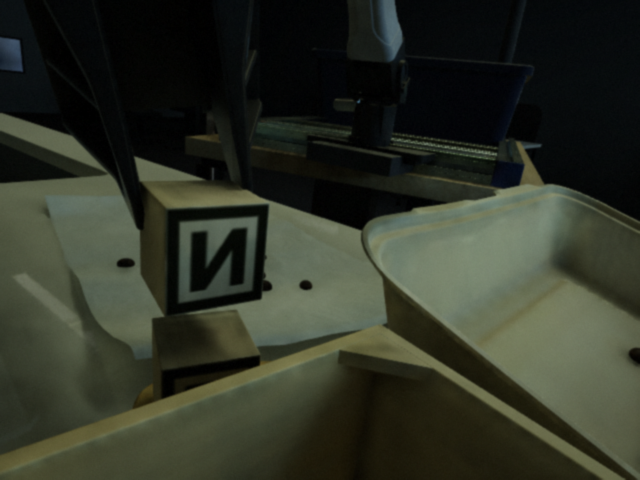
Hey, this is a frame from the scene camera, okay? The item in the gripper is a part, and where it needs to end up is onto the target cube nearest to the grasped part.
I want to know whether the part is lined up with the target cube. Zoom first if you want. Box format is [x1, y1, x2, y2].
[10, 150, 330, 470]
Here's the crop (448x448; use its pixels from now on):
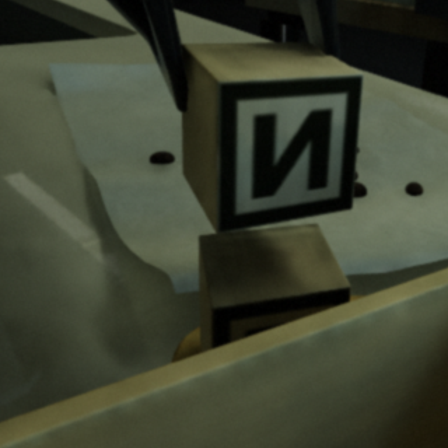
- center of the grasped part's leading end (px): (265, 192)
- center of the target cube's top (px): (271, 258)
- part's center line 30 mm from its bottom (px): (268, 61)
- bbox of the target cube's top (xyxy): [198, 221, 352, 306]
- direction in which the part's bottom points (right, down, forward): [-0.11, 0.94, 0.33]
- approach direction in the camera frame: [-0.11, 0.94, 0.32]
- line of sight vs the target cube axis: 58 degrees
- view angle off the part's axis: 64 degrees
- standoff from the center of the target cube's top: 0.0156 m
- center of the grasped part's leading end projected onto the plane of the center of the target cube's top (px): (263, 253)
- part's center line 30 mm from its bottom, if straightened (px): (269, 61)
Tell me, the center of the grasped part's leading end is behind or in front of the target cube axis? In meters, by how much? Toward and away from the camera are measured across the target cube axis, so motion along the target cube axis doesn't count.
behind, 0.0024 m
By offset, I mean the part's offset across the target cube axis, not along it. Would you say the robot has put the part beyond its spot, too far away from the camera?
Yes
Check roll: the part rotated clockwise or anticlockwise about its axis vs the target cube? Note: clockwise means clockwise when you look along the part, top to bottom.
anticlockwise
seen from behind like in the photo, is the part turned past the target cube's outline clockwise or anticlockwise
anticlockwise
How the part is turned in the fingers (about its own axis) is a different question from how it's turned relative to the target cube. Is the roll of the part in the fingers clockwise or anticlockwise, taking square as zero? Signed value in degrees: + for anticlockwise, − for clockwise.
11
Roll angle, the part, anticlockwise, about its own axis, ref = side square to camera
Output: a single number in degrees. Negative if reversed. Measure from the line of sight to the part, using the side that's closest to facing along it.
19
